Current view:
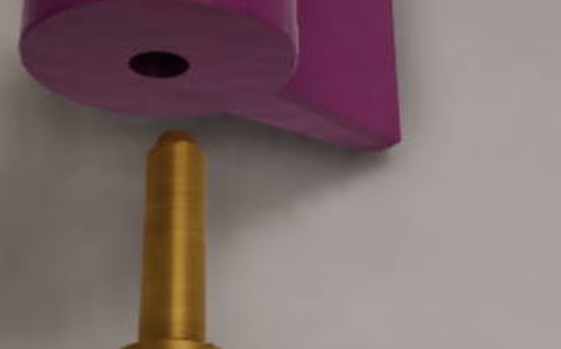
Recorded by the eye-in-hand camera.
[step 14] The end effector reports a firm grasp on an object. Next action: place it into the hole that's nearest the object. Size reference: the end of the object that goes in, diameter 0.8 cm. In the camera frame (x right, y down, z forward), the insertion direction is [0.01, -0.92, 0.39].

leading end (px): (176, 137)
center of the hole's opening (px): (159, 65)
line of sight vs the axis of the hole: 65 degrees
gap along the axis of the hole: 12.5 mm
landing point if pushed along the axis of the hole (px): (179, 53)

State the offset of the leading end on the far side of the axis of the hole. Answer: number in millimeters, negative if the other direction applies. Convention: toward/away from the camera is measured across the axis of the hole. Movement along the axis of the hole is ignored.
-3.9

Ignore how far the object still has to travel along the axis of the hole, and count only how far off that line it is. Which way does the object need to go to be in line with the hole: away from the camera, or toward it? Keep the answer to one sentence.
It needs to go away from the camera.

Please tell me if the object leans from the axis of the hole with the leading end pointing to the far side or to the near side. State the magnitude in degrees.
11 degrees to the far side
